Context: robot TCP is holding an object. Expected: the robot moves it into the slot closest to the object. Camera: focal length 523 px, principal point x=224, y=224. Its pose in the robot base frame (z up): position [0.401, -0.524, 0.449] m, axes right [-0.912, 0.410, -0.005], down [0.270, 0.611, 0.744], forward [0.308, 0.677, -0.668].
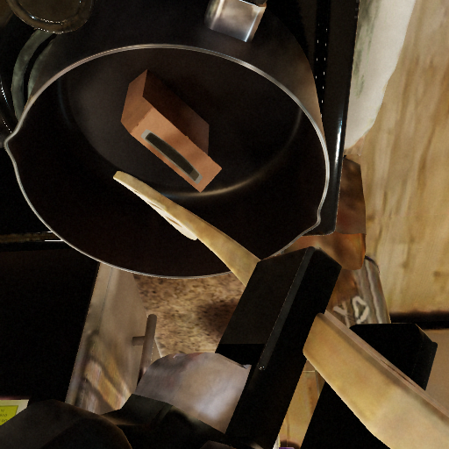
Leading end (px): x=145, y=196
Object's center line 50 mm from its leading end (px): x=158, y=206
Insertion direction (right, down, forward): [-0.35, -0.41, 0.84]
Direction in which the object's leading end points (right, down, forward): [-0.29, -0.16, 0.94]
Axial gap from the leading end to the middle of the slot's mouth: 2 mm
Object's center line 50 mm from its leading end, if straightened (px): x=164, y=227
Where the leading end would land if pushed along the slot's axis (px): x=144, y=195
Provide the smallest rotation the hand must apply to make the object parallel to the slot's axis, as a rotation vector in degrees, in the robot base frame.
[-13, 5, -6]
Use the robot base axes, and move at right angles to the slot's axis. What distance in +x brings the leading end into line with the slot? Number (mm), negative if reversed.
-27
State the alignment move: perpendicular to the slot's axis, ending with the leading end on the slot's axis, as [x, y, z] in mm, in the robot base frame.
[-26.6, -10.3, -16.6]
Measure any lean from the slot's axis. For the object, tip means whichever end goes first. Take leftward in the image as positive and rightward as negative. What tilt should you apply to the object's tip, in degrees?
2.9°
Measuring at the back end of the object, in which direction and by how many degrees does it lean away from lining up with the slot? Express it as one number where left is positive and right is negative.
+2.9°
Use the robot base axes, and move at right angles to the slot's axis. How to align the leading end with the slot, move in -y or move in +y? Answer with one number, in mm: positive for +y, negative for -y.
-10
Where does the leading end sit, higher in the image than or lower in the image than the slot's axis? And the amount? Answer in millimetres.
Lower, 25 mm
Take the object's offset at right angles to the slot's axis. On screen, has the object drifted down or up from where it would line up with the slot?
Down
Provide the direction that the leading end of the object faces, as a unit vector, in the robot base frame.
[0.51, 0.42, -0.75]
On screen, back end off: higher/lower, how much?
Higher, 15.2°
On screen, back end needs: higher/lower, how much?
Lower, 15.2°
